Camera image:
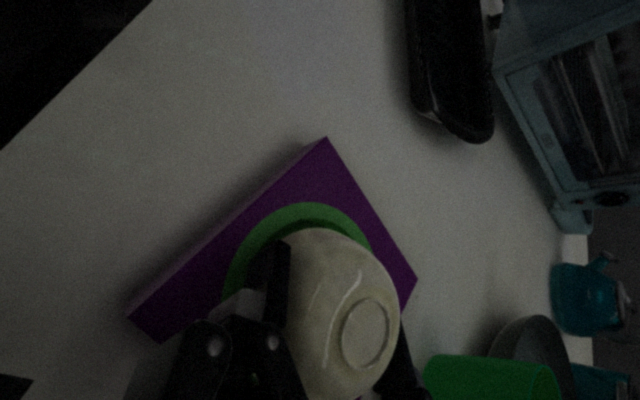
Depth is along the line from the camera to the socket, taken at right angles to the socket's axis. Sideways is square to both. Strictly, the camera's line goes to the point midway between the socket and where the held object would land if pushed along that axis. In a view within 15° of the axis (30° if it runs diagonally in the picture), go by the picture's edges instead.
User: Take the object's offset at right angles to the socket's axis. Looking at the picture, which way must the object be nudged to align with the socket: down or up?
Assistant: Up
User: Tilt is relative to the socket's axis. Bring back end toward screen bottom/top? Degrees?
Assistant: Toward screen top, 6°
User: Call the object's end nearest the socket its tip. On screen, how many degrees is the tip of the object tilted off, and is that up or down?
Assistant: 6°, up
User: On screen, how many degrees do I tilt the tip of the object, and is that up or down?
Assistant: 6°, down
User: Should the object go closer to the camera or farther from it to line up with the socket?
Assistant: Farther
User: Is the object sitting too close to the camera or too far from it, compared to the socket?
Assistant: Too close
